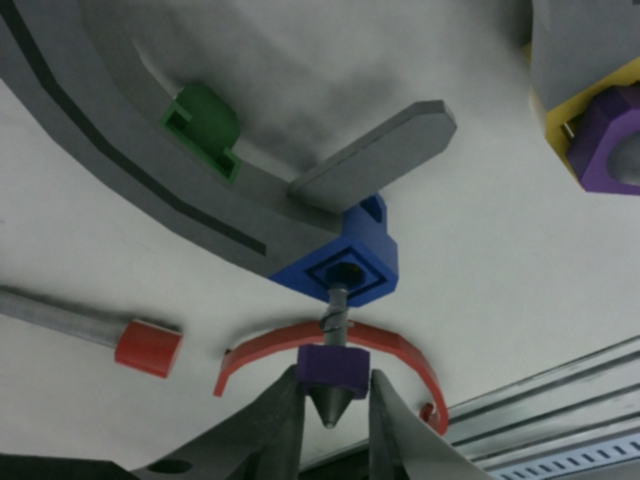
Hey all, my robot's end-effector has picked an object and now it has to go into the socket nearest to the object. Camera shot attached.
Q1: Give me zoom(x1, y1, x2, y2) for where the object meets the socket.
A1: zoom(250, 200, 420, 370)
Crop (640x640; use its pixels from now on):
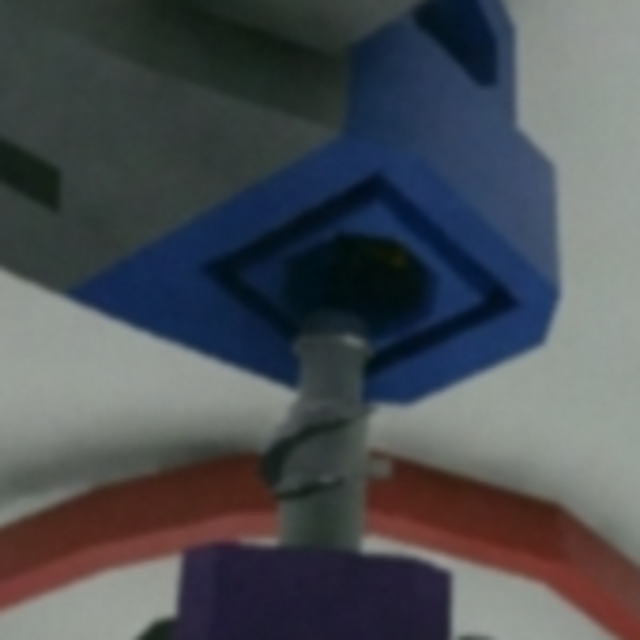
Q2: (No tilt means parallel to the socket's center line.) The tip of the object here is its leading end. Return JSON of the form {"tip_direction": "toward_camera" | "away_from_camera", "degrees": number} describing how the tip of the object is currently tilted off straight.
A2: {"tip_direction": "toward_camera", "degrees": 17}
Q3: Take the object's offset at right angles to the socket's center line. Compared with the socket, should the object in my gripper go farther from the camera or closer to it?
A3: It should go closer to the camera.
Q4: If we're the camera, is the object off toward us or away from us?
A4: away from us
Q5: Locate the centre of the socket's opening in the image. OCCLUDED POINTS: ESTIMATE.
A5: [359, 287]
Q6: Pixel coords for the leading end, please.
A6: [335, 320]
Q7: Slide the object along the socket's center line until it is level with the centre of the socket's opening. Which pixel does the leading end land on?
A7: [336, 304]
